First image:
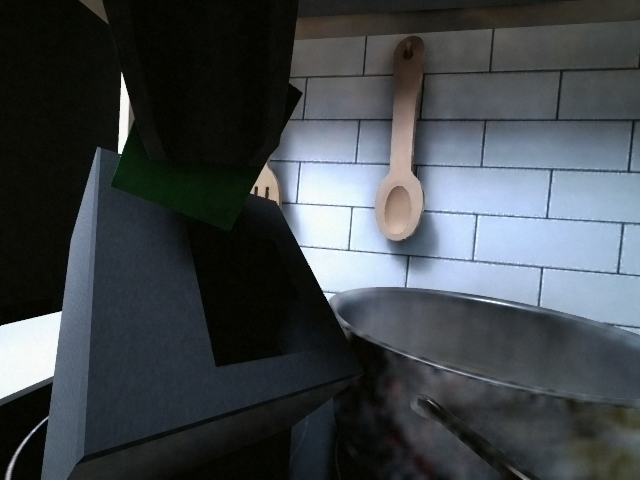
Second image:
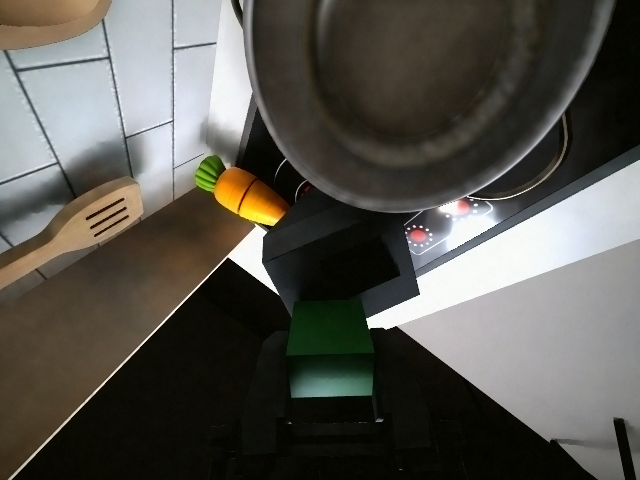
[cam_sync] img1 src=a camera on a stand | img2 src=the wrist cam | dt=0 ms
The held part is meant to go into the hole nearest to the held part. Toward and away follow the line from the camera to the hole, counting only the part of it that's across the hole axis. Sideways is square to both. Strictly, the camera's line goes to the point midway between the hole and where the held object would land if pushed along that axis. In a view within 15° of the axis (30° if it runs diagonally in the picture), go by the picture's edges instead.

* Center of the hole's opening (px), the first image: [253, 285]
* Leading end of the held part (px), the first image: [184, 185]
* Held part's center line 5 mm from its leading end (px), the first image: [191, 170]
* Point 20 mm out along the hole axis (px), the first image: [291, 236]
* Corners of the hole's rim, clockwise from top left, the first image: [185, 224], [273, 240], [322, 348], [215, 367]
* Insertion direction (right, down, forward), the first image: [-0.58, 0.69, 0.43]
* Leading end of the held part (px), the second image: [328, 319]
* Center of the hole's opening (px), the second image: [362, 268]
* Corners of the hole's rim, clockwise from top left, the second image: [319, 261], [388, 231], [400, 275], [337, 303]
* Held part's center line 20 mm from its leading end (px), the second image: [329, 346]
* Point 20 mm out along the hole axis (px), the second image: [376, 287]
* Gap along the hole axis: 7 mm
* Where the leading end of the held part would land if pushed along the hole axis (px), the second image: [325, 311]
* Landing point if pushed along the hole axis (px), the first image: [175, 204]

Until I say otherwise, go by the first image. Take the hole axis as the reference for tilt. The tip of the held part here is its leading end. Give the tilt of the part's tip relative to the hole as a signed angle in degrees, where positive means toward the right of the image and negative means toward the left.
+3°

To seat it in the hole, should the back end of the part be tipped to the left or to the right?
right

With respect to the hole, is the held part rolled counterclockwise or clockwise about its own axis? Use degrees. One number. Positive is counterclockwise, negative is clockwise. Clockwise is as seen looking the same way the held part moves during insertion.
-18

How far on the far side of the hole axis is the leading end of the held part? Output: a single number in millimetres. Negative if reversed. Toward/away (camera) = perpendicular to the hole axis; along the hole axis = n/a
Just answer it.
16

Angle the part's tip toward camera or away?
away
